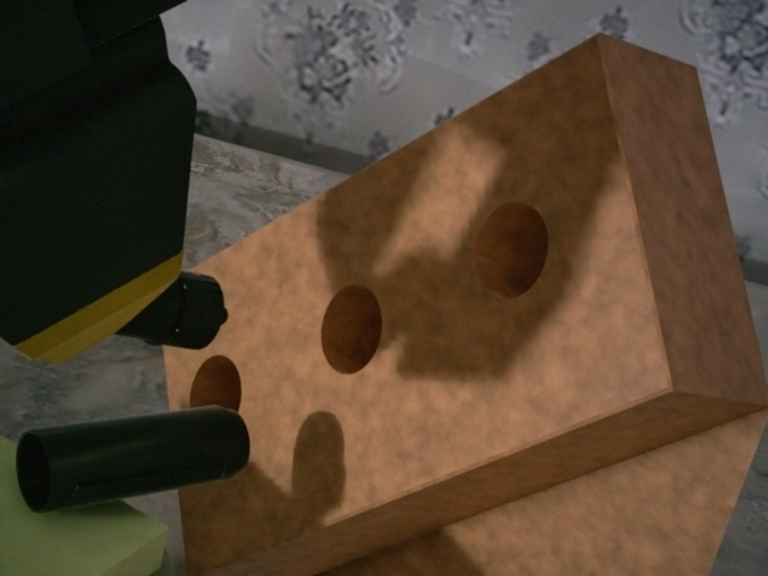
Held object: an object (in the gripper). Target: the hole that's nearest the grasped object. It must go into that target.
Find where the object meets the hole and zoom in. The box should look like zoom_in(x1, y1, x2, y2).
zoom_in(80, 110, 450, 480)
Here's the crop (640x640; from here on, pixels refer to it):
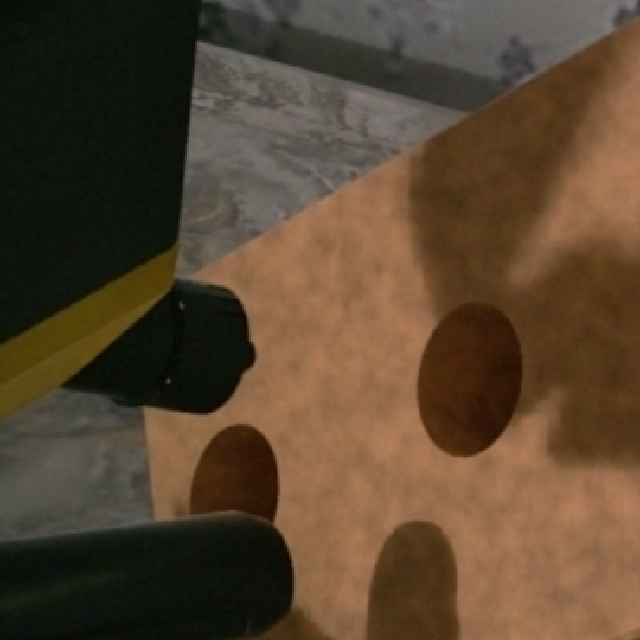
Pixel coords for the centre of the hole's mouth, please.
(468, 379)
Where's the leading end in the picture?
(252, 357)
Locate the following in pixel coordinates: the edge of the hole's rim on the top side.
(481, 301)
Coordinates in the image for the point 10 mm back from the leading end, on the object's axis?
(190, 346)
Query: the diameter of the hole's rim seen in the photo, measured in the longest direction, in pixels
156 px
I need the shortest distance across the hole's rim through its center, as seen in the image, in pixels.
103 px
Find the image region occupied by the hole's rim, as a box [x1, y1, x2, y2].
[417, 301, 522, 457]
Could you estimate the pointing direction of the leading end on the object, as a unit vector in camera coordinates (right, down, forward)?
[0.72, 0.15, 0.67]
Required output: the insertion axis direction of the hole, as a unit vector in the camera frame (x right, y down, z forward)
[0.73, 0.14, 0.67]
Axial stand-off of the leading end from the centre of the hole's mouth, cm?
3.6 cm
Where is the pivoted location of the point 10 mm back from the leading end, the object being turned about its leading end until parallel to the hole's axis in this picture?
(189, 347)
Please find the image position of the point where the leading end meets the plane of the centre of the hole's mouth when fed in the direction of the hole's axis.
(463, 391)
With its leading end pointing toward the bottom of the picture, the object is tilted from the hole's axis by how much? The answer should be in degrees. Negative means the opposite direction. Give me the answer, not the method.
1
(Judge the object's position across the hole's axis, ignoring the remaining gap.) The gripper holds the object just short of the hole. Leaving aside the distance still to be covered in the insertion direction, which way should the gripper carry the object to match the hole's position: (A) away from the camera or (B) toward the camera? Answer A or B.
B
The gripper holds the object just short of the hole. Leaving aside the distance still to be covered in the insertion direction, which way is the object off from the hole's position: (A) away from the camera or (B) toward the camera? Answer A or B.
A
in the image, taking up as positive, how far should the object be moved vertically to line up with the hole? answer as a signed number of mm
+2 mm
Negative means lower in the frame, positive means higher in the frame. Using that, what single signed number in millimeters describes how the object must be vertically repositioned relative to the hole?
+2 mm
